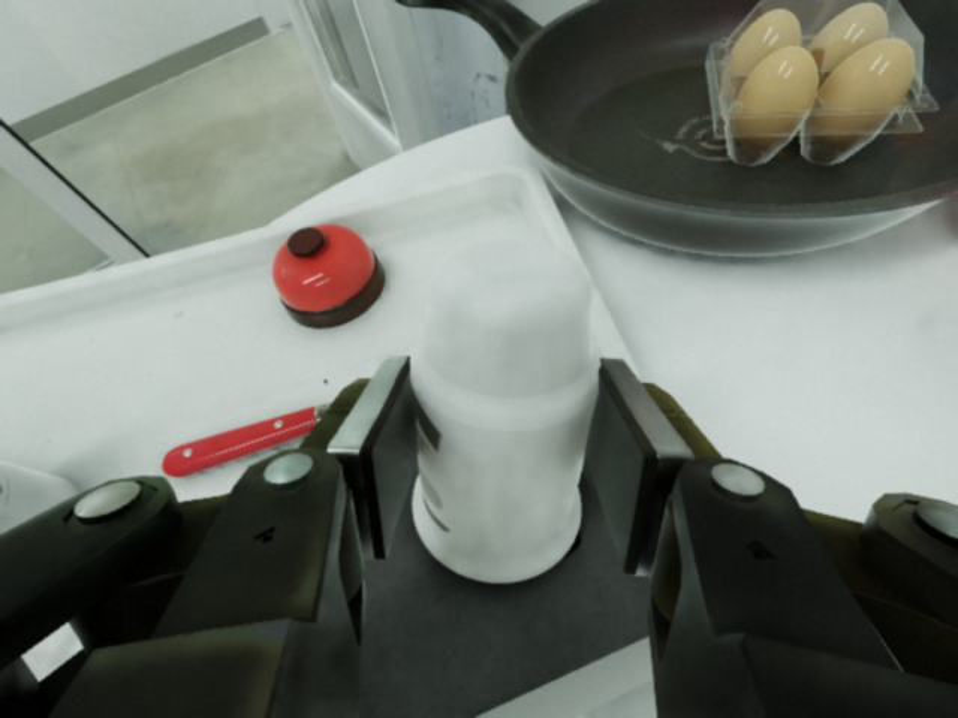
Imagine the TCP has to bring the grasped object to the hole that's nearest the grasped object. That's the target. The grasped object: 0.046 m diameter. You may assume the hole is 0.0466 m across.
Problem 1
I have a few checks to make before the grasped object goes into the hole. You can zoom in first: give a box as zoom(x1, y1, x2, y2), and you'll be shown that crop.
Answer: zoom(220, 130, 730, 640)
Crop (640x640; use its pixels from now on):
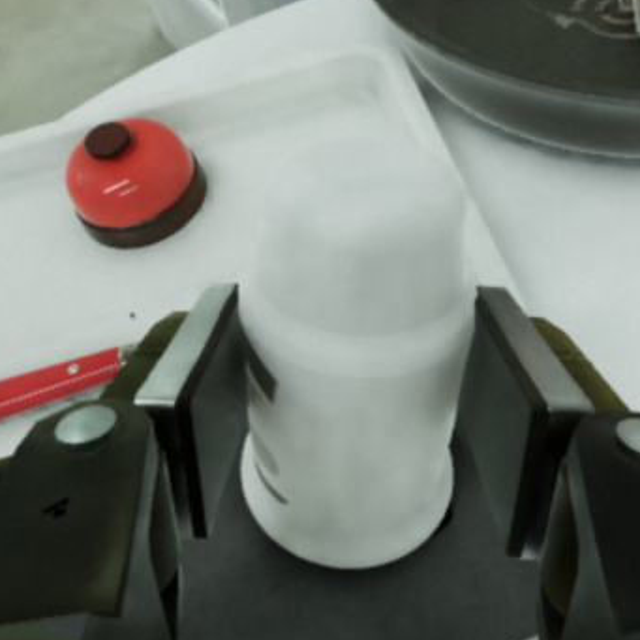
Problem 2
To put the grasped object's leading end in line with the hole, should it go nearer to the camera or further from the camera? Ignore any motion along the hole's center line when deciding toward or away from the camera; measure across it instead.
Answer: Further
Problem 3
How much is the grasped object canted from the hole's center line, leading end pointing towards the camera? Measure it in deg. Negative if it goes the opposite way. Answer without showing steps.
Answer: 0
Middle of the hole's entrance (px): (363, 453)
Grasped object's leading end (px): (346, 461)
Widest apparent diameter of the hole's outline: 207 px
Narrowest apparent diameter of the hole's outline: 175 px
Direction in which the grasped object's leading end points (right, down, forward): [-0.01, 0.80, 0.60]
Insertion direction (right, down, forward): [-0.01, 0.80, 0.60]
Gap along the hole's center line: 2.6 mm
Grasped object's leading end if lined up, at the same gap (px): (364, 446)
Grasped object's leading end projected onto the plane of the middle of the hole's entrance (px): (346, 468)
